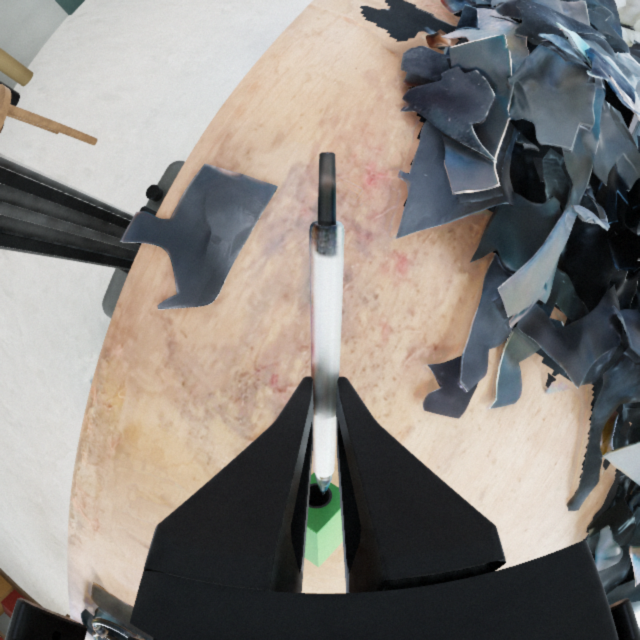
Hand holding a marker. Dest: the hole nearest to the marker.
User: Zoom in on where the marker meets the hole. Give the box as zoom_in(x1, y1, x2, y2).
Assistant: zoom_in(260, 420, 360, 520)
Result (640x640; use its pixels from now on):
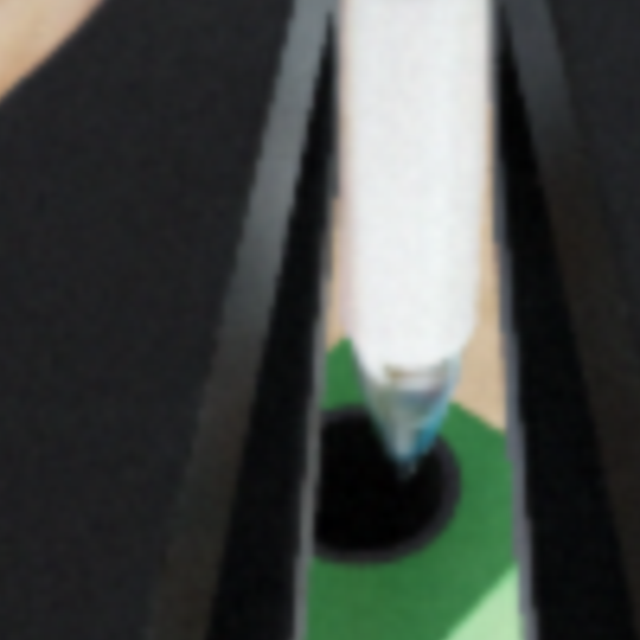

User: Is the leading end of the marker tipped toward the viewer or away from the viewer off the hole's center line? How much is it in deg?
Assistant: Away, 4°

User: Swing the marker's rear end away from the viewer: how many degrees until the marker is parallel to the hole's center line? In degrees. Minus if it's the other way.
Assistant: 4

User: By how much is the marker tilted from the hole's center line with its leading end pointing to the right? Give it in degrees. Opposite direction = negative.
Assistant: 0

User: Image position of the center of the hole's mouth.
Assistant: (361, 483)

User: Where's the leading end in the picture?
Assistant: (405, 478)

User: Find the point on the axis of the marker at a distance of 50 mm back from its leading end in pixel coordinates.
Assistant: (411, 95)

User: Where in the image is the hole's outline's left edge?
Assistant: (276, 484)

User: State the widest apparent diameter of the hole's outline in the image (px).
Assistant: 169 px

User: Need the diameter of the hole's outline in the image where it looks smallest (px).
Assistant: 135 px

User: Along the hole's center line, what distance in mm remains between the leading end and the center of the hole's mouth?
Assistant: 1.1 mm

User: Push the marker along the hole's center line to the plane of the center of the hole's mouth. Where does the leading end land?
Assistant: (405, 485)
